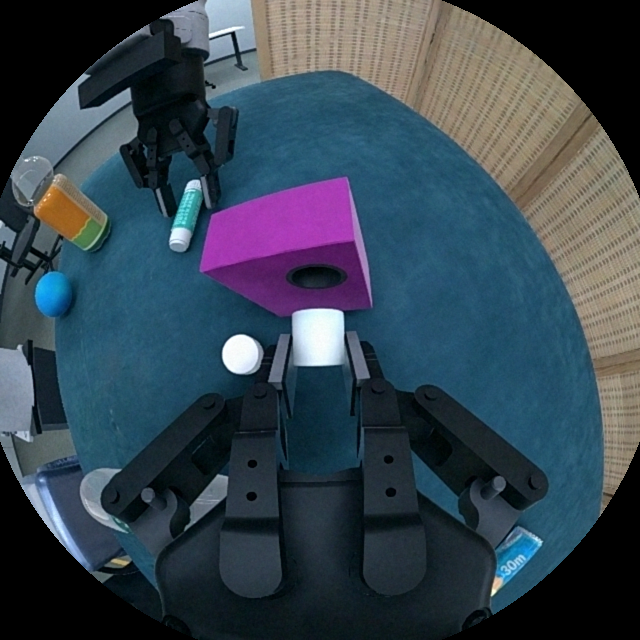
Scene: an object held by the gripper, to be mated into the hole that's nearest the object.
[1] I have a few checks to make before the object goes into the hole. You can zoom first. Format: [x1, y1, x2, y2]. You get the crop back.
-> [240, 240, 390, 390]
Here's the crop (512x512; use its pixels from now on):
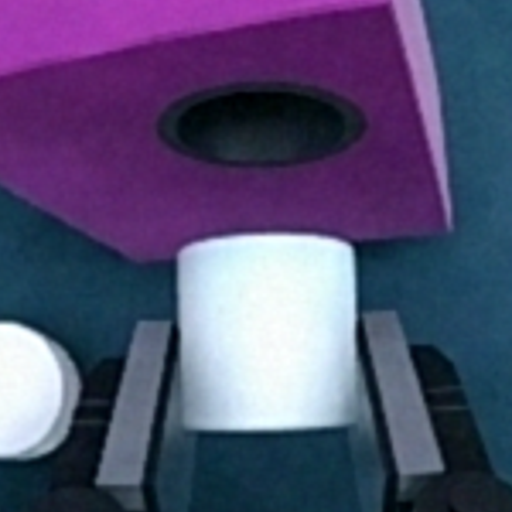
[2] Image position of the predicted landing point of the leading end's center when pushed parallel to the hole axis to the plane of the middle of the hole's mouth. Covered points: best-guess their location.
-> (263, 134)
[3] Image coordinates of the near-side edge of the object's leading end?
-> (265, 234)
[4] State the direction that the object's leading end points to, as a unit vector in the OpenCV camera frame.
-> [-0.03, -0.99, 0.17]
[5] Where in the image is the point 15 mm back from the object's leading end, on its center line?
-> (268, 357)
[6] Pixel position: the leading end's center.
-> (265, 253)
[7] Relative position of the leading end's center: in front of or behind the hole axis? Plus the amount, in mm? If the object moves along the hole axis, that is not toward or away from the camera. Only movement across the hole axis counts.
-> 2 mm behind
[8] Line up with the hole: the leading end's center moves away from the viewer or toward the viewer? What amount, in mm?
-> 2 mm toward
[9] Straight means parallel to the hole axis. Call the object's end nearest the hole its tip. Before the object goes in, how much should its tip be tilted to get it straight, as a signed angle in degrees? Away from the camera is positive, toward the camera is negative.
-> +4°
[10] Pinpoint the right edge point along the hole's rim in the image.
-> (347, 128)
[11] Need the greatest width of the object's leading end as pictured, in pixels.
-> 174
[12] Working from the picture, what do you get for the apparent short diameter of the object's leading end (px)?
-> 33
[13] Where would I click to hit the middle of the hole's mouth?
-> (261, 129)
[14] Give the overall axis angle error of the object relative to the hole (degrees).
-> 4
